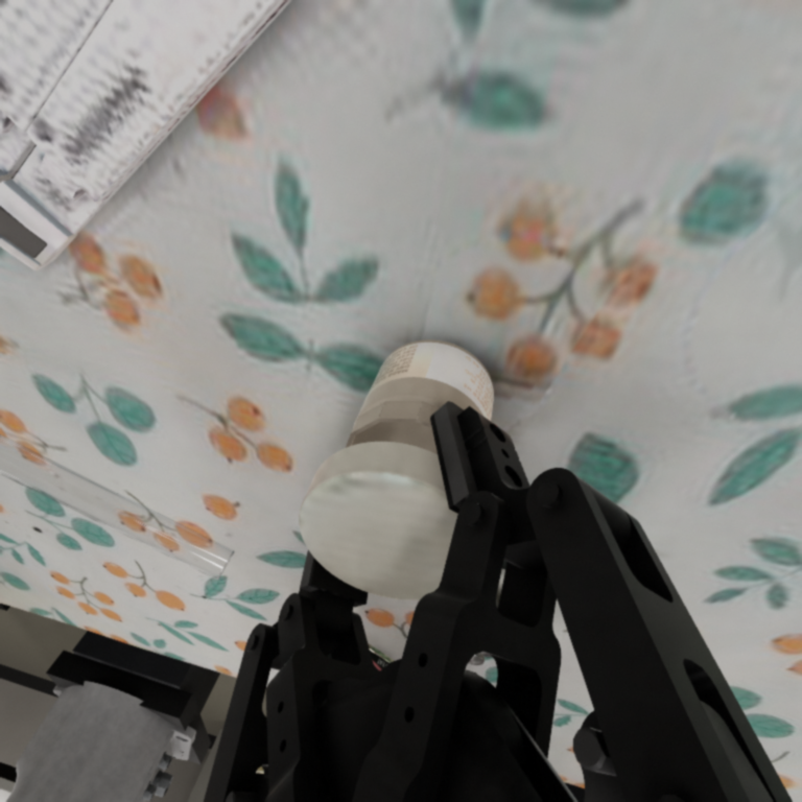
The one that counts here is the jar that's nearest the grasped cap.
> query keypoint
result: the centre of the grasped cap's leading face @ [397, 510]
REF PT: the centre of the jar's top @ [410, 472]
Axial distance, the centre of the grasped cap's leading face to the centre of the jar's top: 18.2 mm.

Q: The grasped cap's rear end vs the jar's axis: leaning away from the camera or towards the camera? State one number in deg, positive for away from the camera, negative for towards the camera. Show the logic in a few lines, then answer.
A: If it were straight, the grasped cap would be seen about 53° from end-on
It's seen about 49° from end-on
Its rear end leans 53 - 49 = 4° towards the camera, so its leading end points away from the camera
=> -4
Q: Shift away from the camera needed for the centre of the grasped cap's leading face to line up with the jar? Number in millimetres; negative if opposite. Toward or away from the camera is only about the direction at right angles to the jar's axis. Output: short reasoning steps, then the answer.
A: Leading end at [397, 510], jar at [410, 472]
Gap along the axis ≈ 18.2 mm
Pushed straight on, it lands at [409, 468]
Its miss has a component of 3.8 px towards the camera
Scale that way ≈ 2.01 px/mm
Offset = 3.8 / 2.01 = 1.9 mm
=> 1.9
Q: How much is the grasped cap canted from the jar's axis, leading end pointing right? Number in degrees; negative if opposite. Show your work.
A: Leading end at [397, 510]
10 mm back along its center line: [390, 536]
If it were straight, that would be at [389, 537]
The difference has a component of 1.0 px right
At about 3.44 px/mm, that's 1.0 / 3.44 = 0.3 mm
Its rear end leans asin(0.3 / 10) = 2° that way, so its leading end points left
=> -2
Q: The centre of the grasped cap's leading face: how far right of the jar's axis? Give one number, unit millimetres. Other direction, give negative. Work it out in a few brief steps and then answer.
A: Leading end at [397, 510], jar at [410, 472]
Gap along the axis ≈ 18.2 mm
Pushed straight on, it lands at [409, 468]
Its miss has a component of 1.6 px left
Scale that way ≈ 2.95 px/mm
Offset = 1.6 / 2.95 = 0.5 mm
=> -0.5
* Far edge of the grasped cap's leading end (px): [381, 562]
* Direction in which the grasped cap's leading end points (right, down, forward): [0.19, -0.56, 0.81]
